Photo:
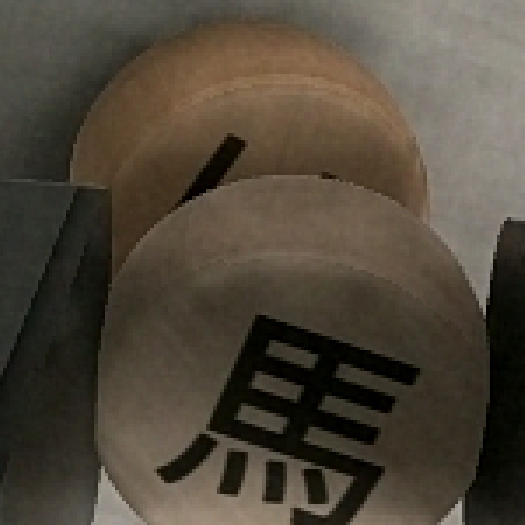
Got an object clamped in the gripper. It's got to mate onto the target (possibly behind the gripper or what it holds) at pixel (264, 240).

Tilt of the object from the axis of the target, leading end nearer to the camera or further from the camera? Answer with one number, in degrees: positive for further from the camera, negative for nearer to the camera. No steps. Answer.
+7

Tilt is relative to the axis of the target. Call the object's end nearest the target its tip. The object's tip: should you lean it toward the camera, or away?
toward

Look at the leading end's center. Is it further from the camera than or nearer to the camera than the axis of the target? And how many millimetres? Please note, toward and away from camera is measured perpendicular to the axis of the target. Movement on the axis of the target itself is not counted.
3 mm further

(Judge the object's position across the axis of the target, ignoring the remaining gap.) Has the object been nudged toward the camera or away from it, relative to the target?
Away from it

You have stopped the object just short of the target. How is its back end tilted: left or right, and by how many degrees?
Left, 13°

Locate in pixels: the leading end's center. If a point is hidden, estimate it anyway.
(292, 333)

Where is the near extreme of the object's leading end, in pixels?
(231, 175)

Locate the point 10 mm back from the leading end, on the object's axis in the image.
(289, 424)

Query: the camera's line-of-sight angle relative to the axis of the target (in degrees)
34

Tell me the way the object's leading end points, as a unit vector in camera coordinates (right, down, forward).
[0.03, -0.51, 0.86]

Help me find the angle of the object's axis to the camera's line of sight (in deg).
33

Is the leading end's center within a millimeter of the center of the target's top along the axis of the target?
no

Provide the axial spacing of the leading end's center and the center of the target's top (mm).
7

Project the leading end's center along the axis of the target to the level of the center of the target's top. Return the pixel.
(267, 273)

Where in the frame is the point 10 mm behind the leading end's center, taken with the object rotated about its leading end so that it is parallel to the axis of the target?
(332, 426)
